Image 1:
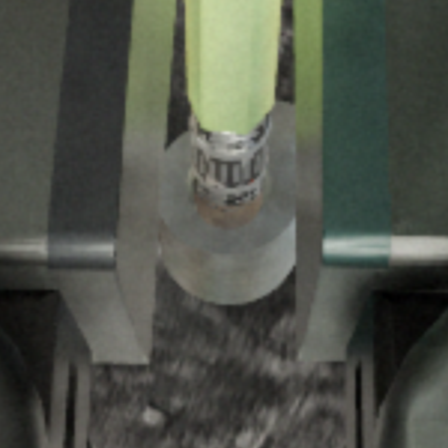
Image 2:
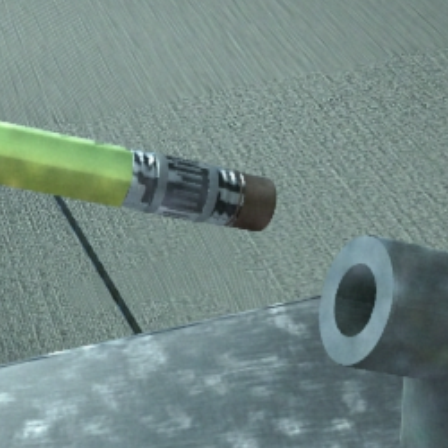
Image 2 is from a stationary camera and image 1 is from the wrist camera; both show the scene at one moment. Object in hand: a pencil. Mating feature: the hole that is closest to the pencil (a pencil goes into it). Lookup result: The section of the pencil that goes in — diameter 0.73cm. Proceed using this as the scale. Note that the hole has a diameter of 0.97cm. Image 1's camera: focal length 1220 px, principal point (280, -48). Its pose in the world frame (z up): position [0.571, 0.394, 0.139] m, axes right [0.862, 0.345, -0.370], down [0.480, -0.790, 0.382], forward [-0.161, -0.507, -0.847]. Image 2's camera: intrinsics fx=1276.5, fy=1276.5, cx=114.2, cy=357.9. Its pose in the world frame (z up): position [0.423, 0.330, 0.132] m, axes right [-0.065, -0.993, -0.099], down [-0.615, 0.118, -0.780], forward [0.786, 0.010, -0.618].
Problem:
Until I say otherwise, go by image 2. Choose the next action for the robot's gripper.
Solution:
Move the pencil 9 mm toward the bottom of the picture. Then push it straight in.
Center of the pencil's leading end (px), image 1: (228, 200)
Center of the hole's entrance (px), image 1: (228, 184)
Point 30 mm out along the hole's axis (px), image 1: (224, 42)
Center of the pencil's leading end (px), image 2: (265, 205)
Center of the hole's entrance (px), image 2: (354, 300)
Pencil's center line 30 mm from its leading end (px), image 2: (38, 160)
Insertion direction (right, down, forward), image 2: [0.92, 0.15, 0.37]
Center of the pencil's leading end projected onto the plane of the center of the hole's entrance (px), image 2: (369, 228)
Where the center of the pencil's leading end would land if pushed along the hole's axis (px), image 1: (230, 262)
